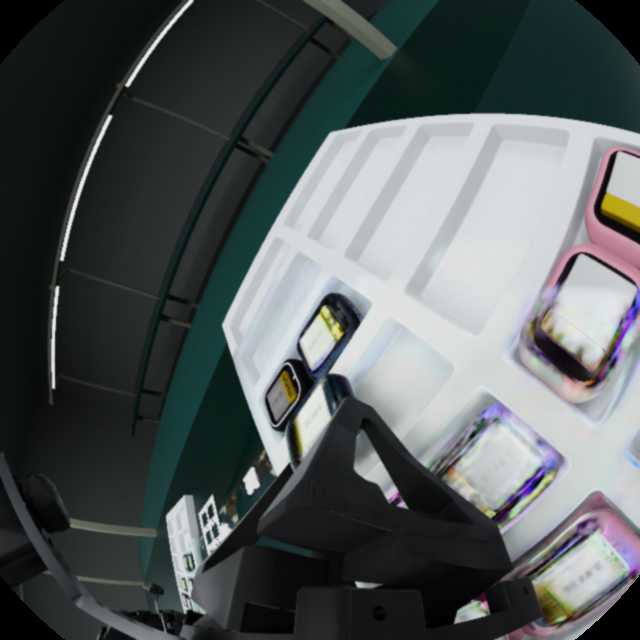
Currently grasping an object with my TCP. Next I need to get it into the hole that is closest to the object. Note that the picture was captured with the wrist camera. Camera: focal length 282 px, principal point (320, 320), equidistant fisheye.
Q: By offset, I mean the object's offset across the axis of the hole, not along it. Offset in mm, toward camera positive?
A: -9 mm
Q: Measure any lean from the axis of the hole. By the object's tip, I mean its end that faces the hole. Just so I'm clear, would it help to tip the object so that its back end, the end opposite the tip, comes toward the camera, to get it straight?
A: Yes
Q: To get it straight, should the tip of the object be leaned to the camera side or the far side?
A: Lean it 8.9° to the far side.
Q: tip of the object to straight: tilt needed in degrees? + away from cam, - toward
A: +8.9°
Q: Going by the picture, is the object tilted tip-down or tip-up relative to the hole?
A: tip-down
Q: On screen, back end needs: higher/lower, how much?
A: Lower, 10.6°
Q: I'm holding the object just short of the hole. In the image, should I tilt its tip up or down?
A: Up
